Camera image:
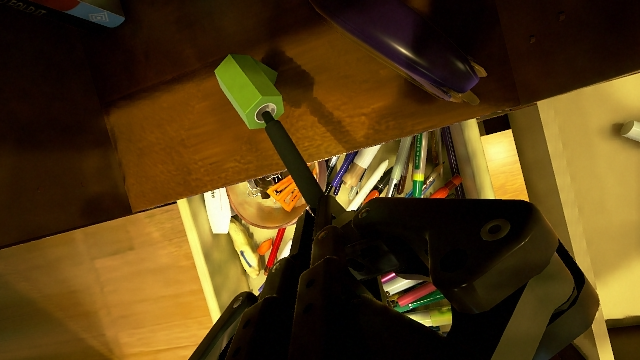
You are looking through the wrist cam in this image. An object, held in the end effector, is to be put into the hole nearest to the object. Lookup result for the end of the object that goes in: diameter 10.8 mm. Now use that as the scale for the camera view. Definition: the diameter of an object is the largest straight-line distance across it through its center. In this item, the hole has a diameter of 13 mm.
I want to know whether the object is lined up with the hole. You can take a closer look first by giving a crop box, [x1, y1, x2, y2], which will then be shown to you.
[210, 90, 310, 190]
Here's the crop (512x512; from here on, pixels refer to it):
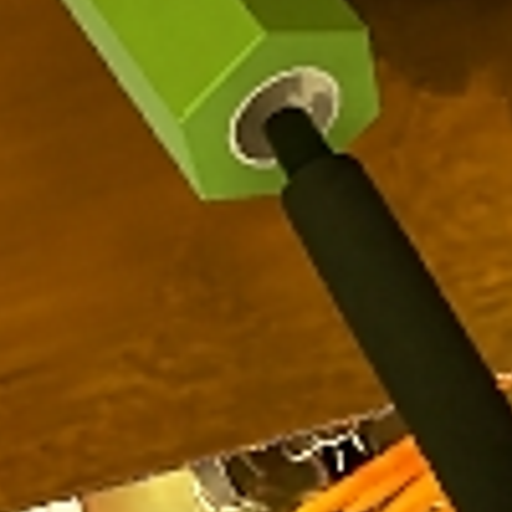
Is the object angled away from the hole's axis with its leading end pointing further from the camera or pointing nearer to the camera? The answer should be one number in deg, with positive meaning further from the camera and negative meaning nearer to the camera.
0
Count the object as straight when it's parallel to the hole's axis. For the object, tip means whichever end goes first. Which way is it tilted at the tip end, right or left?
right
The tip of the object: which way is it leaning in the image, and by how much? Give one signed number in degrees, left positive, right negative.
-5°
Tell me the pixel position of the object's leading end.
(284, 122)
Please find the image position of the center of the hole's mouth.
(285, 118)
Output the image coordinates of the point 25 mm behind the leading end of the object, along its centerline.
(380, 284)
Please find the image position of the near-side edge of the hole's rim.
(263, 88)
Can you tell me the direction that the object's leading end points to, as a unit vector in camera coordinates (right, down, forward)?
[-0.48, -0.78, 0.39]
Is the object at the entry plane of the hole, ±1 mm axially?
Yes
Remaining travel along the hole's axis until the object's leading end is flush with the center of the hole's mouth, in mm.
1 mm
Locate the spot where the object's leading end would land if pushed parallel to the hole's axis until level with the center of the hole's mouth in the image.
(282, 119)
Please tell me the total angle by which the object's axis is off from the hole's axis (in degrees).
5
